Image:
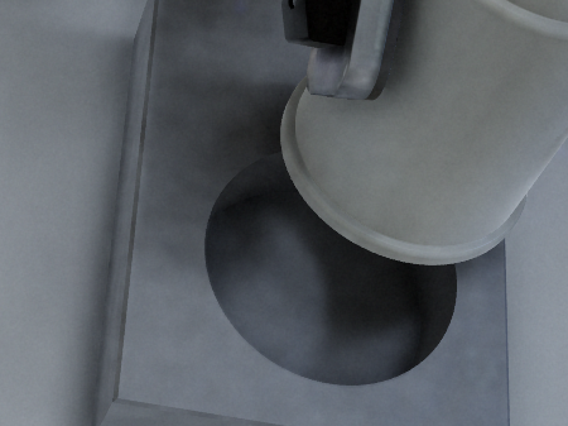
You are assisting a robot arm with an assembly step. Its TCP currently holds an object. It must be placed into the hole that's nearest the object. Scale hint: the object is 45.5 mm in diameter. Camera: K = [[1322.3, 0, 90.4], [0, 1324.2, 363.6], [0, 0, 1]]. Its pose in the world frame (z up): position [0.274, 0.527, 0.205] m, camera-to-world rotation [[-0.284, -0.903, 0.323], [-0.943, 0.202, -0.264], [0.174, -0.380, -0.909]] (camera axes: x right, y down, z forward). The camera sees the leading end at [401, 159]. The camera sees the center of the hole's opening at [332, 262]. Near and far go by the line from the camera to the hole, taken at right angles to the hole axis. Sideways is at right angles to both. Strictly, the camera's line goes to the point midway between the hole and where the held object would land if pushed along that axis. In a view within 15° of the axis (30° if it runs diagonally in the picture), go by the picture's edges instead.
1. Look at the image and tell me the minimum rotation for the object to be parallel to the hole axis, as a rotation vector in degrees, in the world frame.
[-3, -6, 0]
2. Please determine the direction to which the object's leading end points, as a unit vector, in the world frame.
[-0.11, 0.05, -0.99]
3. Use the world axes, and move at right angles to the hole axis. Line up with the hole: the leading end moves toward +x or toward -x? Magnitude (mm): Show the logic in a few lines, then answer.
Move to the right ≈ 1.2 mm, along [-0.80, -0.60, 0.00]
Move away from the viewer ≈ -17.2 mm, along [0.60, -0.80, 0.00]
x: 1.2 × -0.8 + -17.2 × 0.6 = -11.3 mm
=> -x, 11.3 mm
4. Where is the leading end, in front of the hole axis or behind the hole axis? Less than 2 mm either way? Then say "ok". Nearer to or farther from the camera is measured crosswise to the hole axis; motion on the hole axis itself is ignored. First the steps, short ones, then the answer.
Leading end at [401, 159], hole at [332, 262]
Gap along the axis ≈ 13.6 mm
Pushed straight in, it lands at [373, 197]
Its miss has a component of 77.1 px away from the viewer
Scale that way ≈ 4.5 px/mm
Offset = 77.1 / 4.5 = 17.1 mm
=> Behind
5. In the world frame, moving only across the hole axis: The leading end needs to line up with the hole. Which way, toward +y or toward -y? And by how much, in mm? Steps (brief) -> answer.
Move to the right ≈ 1.2 mm, along [-0.80, -0.60, 0.00]
Move away from the viewer ≈ -17.2 mm, along [0.60, -0.80, 0.00]
y: 1.2 × -0.6 + -17.2 × -0.8 = 13.0 mm
=> +y, 13.0 mm
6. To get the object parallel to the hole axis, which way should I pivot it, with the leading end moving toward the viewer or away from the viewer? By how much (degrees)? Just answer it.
Away, 6 deg
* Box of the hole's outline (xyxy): [205, 148, 457, 385]
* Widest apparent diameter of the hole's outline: 265 px
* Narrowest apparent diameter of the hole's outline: 221 px
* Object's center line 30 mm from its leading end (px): [474, 42]
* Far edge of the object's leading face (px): [455, 88]
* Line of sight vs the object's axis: 45 deg
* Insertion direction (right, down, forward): [-0.17, 0.38, 0.91]
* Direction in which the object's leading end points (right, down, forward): [-0.19, 0.49, 0.85]
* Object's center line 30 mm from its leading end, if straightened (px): [475, 60]
